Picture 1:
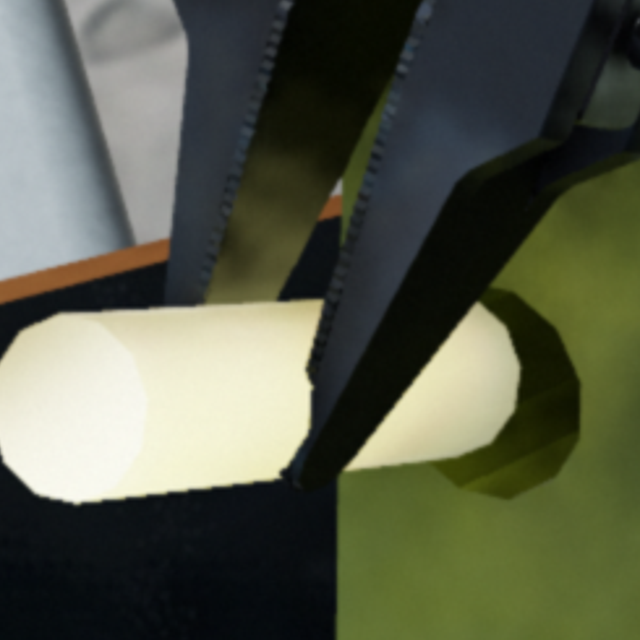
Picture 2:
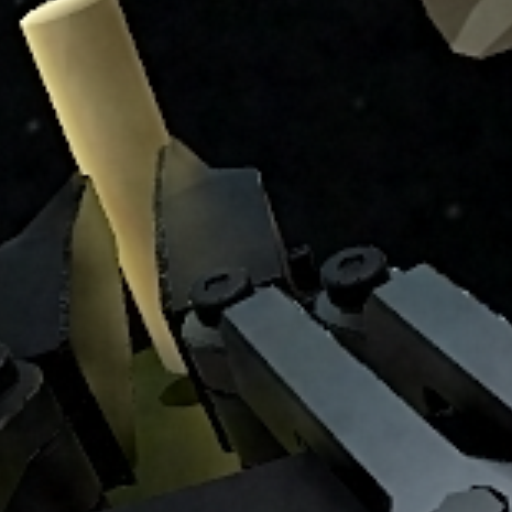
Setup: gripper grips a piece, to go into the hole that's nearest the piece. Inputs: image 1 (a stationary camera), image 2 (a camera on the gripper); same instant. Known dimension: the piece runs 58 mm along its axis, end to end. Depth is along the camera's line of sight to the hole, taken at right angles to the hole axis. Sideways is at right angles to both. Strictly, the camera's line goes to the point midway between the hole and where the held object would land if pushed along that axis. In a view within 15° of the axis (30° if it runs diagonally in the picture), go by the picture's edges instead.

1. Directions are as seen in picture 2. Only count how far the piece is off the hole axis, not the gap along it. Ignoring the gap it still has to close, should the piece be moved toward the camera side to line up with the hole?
No
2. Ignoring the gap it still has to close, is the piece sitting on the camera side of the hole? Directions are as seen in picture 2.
Yes
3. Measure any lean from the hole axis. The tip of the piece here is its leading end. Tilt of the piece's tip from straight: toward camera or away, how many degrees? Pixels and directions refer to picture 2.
Away, 13°
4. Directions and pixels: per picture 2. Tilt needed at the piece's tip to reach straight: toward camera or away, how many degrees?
Toward, 13°
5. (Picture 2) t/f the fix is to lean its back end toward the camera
false
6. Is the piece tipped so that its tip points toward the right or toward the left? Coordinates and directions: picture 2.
Its tip points toward the right.
